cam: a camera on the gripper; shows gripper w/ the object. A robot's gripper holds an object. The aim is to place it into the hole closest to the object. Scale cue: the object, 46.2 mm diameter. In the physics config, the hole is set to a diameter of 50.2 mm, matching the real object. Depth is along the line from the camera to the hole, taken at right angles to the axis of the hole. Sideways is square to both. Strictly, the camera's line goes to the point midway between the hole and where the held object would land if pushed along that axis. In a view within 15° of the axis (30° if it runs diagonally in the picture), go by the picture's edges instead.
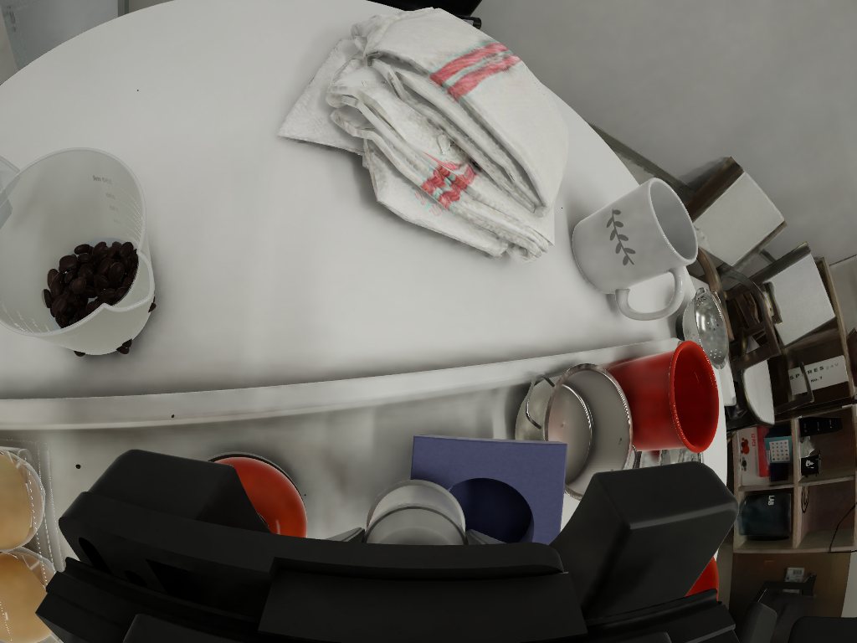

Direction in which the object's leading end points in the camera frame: [-0.02, 0.27, 0.96]
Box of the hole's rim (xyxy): [429, 478, 533, 576]
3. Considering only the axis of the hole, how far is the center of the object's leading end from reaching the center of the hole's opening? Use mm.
Can't tell exactly when looking along the axis: roughly 0 to 13 mm. A side view would settle it.
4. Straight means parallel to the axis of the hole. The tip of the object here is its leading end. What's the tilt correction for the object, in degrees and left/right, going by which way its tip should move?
10.6° right
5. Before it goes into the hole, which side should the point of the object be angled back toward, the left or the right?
It should be angled back toward the right.
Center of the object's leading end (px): [415, 526]
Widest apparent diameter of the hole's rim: 105 px
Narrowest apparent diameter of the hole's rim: 98 px
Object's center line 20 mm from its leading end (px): [415, 535]
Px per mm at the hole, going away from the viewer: 2.0
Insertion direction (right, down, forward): [0.21, 0.25, 0.94]
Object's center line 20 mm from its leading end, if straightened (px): [404, 536]
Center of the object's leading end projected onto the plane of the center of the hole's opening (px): [419, 523]
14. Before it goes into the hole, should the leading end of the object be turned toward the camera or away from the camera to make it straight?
toward
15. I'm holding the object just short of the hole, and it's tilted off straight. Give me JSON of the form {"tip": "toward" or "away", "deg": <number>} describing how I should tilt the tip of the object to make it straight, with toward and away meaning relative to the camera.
{"tip": "toward", "deg": 8.5}
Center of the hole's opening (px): [481, 528]
